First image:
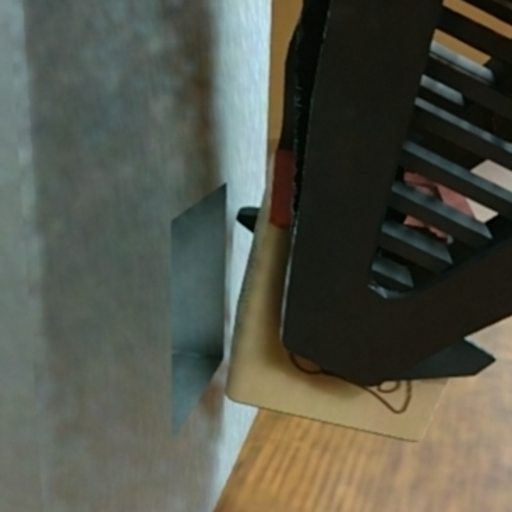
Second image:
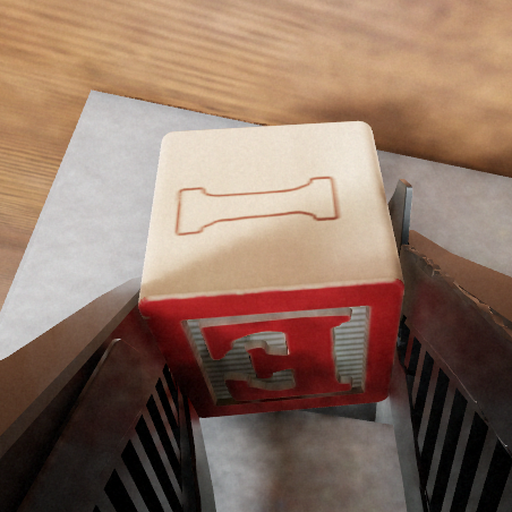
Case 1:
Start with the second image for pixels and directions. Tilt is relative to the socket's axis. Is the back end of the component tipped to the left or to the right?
left
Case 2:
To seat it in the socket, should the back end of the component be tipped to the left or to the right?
right
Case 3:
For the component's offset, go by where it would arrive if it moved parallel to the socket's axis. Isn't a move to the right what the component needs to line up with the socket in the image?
Yes
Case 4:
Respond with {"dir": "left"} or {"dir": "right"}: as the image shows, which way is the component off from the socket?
{"dir": "left"}
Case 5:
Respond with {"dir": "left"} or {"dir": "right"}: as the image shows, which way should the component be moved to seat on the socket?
{"dir": "right"}
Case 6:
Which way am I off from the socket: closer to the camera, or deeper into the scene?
Closer to the camera.
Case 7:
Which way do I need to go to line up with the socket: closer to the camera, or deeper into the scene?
Deeper into the scene.
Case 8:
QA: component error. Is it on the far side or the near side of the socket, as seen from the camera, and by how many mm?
Near side, 4.9 mm
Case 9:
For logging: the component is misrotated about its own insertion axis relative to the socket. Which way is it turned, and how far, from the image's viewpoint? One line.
counterclockwise 11.1 degrees
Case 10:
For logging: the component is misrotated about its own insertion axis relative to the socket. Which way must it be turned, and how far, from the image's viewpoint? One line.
clockwise 11.1 degrees
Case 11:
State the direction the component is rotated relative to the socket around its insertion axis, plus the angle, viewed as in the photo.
counterclockwise, 11.1°
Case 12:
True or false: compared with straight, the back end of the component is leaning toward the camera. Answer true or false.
false
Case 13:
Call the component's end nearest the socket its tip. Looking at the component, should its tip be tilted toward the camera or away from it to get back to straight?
away
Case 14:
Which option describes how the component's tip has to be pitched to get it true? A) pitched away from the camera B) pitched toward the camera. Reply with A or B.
A
